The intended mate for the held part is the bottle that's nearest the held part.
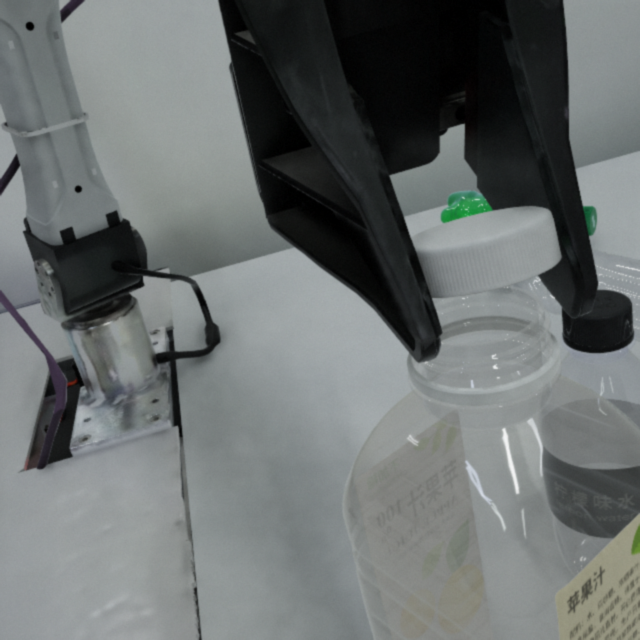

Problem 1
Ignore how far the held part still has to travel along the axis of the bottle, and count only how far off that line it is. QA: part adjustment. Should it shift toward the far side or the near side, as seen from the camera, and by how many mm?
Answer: Near side, 1.2 mm

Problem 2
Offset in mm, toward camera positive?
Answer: -1.2 mm

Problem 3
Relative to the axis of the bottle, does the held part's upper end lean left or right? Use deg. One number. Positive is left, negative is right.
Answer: 6

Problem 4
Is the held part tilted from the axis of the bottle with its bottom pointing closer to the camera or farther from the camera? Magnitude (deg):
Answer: closer, 11°

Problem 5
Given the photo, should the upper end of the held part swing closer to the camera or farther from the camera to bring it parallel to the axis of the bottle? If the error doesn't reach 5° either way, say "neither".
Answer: closer

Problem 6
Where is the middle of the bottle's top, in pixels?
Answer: (475, 312)

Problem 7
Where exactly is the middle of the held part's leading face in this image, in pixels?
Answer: (483, 272)

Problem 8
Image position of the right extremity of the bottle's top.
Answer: (544, 304)

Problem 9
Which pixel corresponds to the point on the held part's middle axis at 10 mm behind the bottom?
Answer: (475, 235)

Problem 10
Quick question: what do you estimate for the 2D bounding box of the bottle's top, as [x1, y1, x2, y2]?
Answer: [410, 284, 544, 345]

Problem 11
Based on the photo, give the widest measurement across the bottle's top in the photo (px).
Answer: 135 px

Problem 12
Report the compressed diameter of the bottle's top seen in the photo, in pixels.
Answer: 60 px

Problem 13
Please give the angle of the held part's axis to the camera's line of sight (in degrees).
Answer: 77°

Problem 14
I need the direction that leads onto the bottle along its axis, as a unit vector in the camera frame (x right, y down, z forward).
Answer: [0.21, 0.88, 0.43]

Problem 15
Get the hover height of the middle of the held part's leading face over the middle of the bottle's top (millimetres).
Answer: 10.7 mm

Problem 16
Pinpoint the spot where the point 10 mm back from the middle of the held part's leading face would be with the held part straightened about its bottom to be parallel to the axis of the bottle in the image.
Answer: (479, 236)

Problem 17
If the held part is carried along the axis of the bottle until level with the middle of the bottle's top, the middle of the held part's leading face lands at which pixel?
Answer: (488, 309)
